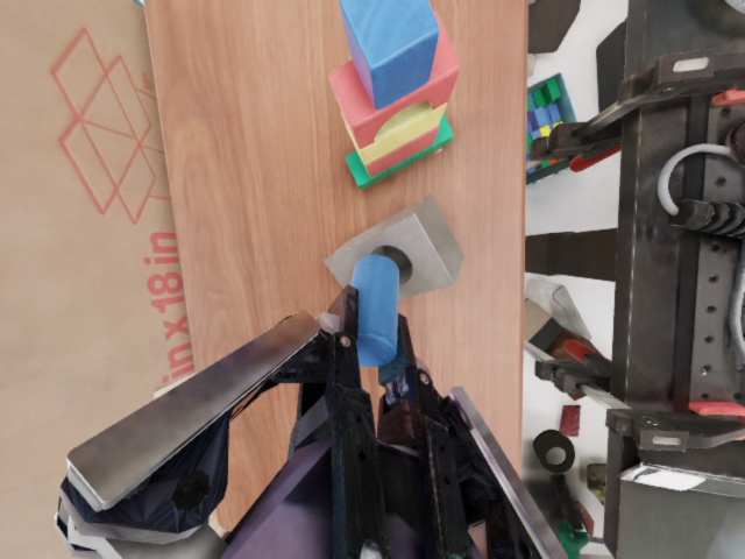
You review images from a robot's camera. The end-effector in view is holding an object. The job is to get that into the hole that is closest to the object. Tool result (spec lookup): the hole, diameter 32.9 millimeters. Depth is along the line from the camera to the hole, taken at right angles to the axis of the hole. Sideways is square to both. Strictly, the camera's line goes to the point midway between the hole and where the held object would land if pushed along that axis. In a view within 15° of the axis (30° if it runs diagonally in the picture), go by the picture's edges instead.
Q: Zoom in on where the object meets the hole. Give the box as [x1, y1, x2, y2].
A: [260, 210, 440, 390]
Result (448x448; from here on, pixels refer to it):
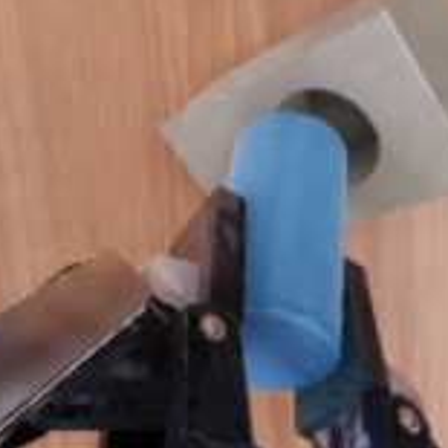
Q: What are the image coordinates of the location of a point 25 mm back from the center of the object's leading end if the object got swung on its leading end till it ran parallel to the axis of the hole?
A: [247, 209]
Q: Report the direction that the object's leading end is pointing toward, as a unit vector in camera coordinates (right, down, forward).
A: [0.09, -0.67, 0.73]
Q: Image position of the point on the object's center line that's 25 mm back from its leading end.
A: [282, 223]
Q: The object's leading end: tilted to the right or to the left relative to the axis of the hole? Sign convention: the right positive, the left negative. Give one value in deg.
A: -20
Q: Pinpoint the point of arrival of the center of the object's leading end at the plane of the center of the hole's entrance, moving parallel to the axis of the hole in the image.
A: [306, 135]
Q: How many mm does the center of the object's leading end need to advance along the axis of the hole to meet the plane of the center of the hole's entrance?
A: 10.7 mm
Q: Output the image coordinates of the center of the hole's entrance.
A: [323, 141]
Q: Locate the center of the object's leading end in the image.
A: [290, 155]
